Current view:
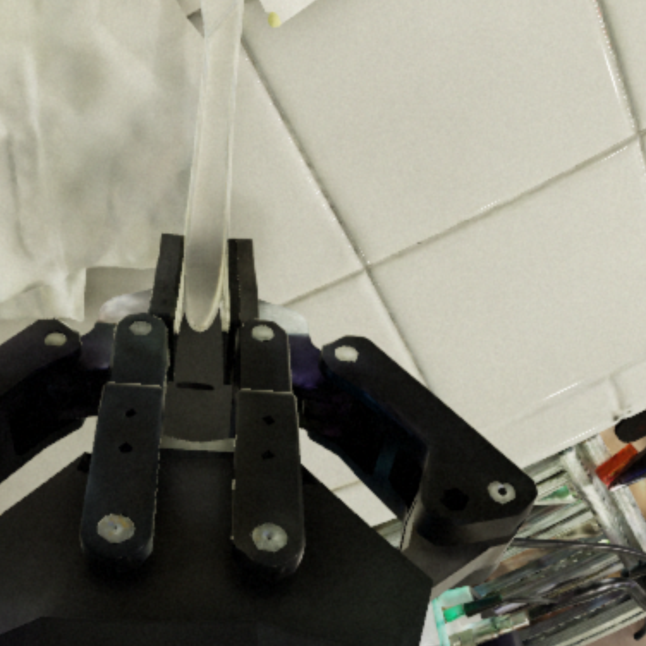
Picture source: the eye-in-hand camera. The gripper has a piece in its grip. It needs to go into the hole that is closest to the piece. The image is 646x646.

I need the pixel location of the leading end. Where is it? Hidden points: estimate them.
(198,330)

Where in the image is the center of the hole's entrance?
(195,385)

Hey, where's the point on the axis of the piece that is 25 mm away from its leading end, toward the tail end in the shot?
(204,260)

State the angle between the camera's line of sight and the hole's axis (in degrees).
45.8

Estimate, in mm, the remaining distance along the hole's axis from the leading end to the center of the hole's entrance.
19.1 mm

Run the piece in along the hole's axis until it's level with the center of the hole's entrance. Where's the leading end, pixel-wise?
(195,376)

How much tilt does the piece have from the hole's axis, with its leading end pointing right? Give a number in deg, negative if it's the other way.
-0.7

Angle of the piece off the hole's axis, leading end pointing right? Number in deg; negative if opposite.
-0.7

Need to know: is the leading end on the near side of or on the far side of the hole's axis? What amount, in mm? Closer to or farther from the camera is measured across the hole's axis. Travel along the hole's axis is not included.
4.0 mm to the far side

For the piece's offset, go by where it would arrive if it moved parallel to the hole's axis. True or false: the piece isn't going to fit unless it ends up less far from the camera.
True
